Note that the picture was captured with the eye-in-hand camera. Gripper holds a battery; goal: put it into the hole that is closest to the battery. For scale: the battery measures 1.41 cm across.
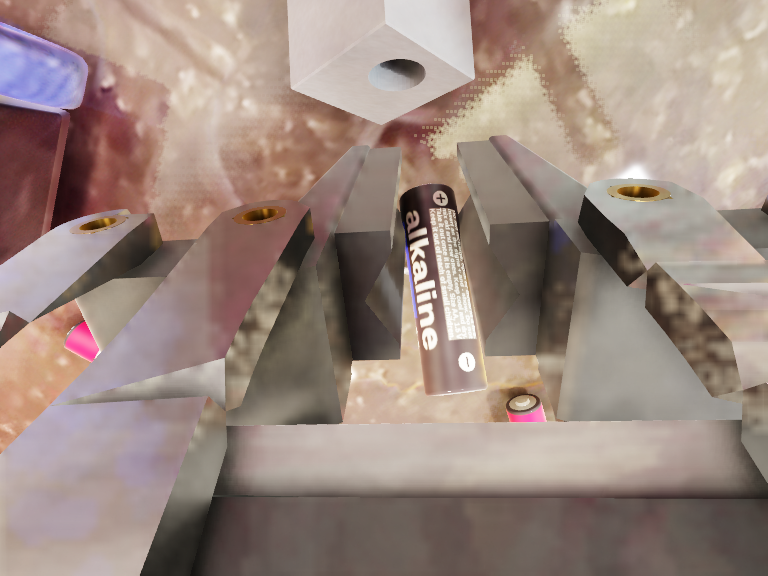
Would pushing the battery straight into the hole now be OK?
Not yet. Swing the battery's tail end 4° left and 10° farther from the camera, pivoting on its leading end. Move the battery 5.5 mm left and 0.7 mm closer to the camera. Then guide it straight in.
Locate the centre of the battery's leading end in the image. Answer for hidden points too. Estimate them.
[425, 191]
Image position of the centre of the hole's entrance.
[397, 76]
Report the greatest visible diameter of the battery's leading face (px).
54
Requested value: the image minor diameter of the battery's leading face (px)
24
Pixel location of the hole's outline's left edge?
[368, 78]
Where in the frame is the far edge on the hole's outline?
[398, 90]
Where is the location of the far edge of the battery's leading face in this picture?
[426, 203]
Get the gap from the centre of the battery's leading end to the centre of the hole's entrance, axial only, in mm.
30.7
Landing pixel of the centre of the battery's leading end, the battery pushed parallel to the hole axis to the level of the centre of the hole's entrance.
[418, 75]
